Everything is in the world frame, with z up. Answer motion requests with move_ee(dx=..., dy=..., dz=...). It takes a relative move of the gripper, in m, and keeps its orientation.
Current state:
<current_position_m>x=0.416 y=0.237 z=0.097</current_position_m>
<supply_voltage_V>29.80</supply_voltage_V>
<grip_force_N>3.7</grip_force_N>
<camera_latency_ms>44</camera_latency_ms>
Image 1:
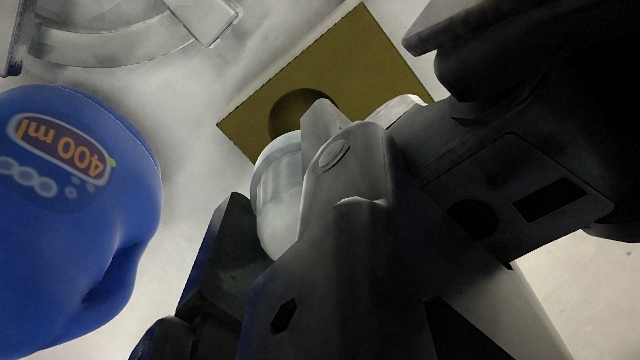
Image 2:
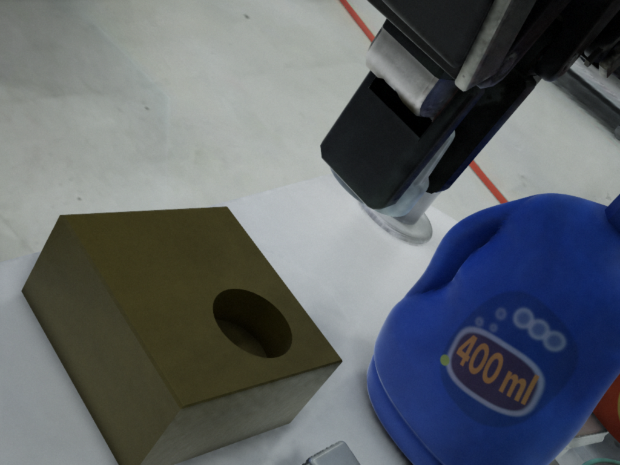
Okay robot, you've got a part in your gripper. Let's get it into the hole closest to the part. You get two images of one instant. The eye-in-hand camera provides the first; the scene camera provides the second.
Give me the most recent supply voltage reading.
29.80 V
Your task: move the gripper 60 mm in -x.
move_ee(dx=-0.060, dy=0.000, dz=0.000)
